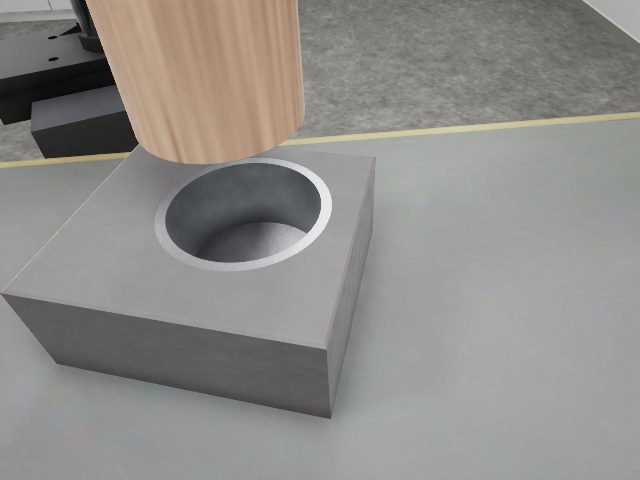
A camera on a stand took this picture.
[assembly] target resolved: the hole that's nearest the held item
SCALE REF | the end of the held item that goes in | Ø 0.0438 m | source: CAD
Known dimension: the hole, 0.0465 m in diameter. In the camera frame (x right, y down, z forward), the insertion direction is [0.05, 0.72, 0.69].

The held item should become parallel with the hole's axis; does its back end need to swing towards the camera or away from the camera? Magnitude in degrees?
Away, 1 degree

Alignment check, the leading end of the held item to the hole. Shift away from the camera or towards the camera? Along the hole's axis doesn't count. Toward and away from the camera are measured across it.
Towards

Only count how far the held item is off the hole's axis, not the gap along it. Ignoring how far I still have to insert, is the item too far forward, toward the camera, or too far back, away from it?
It's too far back.
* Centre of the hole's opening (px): (243,206)
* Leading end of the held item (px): (221,116)
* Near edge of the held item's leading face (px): (230,163)
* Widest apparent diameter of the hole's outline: 157 px
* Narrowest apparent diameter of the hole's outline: 97 px
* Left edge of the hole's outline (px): (165,221)
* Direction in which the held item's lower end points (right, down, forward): [0.04, 0.71, 0.70]
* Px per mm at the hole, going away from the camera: 2.1
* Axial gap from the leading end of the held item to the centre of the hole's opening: 28.9 mm
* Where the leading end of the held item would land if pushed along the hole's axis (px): (239,202)
